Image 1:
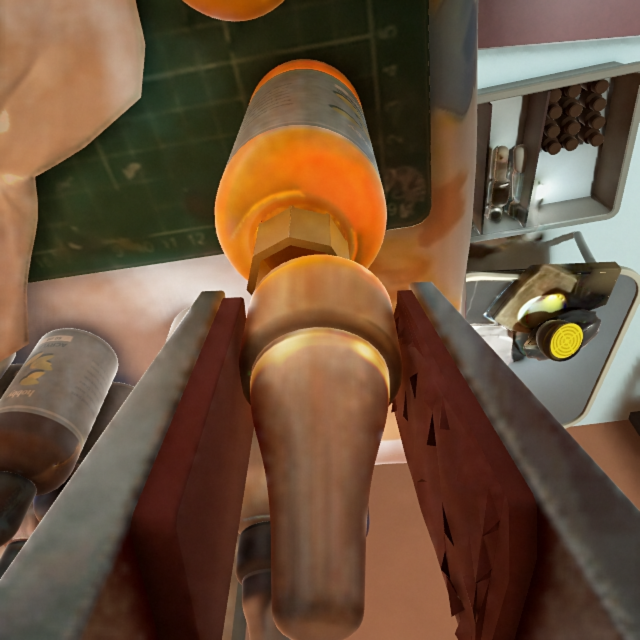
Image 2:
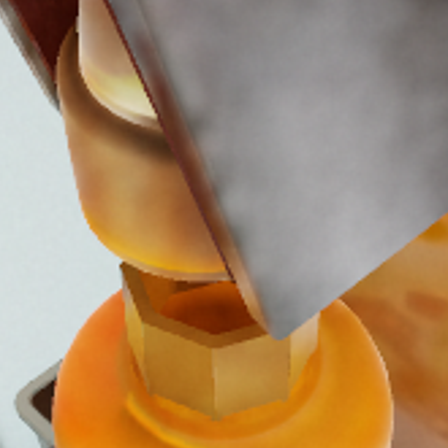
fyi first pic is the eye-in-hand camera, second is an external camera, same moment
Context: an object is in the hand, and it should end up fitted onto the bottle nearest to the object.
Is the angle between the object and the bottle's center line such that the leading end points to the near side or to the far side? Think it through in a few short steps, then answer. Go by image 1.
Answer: If it were straight, the object would be seen about 39° from end-on
It's seen about 35° from end-on
Its rear end leans 39 - 35 = 4° to the near side, so its leading end points to the far side
So: far side

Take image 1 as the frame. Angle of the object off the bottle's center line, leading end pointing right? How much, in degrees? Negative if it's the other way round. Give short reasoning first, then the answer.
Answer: Leading end at (320, 317)
30 mm back along its center line: (319, 477)
If it were straight, that would be at (322, 489)
The difference has a component of 3.7 px left
At about 9.16 px/mm, that's 3.7 / 9.16 = 0.4 mm
Its rear end leans asin(0.4 / 30) = 1° that way, so its leading end points right
So: 1

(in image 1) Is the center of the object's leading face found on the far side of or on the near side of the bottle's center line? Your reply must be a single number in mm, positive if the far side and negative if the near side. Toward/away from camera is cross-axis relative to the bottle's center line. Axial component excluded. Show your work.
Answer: Image 1: leading end at (320, 317), bottle at (298, 283)
Image 2: leading end at (210, 178), bottle at (220, 268)
Let g be the gap along the axis, d the offset away from image 1's camera, and s the offset to the right in image 1
s ≈ 3.7 mm
In image 1 it looks 5.3 mm out along the axis: 0.58 g + 0.82 d - 0.03 s = 5.3
In image 2 it looks -0.7 mm across the axis (right is positive): 0.86 d - 0.52 s = -0.7
Solving: g = 7.3 mm, d = 1.4 mm
So: 1.4
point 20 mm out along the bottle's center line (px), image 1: (294, 367)
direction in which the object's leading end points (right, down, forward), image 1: [0.00, -0.58, 0.82]
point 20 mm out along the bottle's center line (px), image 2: (217, 94)
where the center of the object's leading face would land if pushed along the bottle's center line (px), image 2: (212, 236)
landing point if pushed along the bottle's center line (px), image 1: (320, 290)

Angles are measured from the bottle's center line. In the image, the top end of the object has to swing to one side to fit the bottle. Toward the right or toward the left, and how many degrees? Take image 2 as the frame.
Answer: Toward the right, 3°

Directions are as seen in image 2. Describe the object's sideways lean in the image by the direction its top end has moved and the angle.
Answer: Left, 3°

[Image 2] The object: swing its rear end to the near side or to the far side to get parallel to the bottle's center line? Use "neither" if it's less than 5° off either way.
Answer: neither

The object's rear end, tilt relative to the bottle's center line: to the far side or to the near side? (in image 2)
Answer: near side
